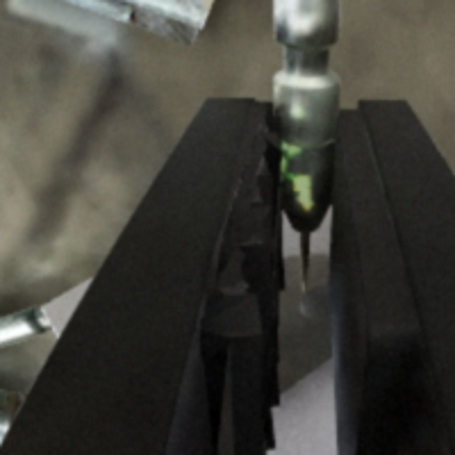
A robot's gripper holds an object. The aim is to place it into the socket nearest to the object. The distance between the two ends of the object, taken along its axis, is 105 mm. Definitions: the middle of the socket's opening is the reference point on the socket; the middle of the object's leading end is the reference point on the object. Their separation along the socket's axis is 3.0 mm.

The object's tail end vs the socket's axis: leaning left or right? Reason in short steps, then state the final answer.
Leading end at (304, 294)
30 mm back along its center line: (307, 99)
If it were straight, that would be at (253, 105)
The difference has a component of 53.6 px right
At about 8.28 px/mm, that's 53.6 / 8.28 = 6.5 mm
Its tail end leans asin(6.5 / 30) = 13° that way, so its leading end points left
=> Right

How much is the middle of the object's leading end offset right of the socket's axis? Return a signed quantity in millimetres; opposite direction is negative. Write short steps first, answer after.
Leading end at (304, 294), socket at (326, 302)
Gap along the axis ≈ 3.0 mm
Pushed straight in, it lands at (308, 309)
Its miss has a component of 19.1 px left
Scale that way ≈ 6.7 px/mm
Offset = 19.1 / 6.7 = 2.9 mm
=> -2.9

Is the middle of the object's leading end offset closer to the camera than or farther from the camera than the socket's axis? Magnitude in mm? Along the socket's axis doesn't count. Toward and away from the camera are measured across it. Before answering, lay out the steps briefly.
Leading end at (304, 294), socket at (326, 302)
Gap along the axis ≈ 3.0 mm
Pushed straight in, it lands at (308, 309)
Its miss has a component of 2.5 px closer to the camera
Scale that way ≈ 4.3 px/mm
Offset = 2.5 / 4.3 = 0.6 mm
=> Closer, 0.6 mm
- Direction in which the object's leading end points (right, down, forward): [0.00, 0.86, 0.50]
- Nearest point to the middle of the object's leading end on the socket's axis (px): (322, 287)
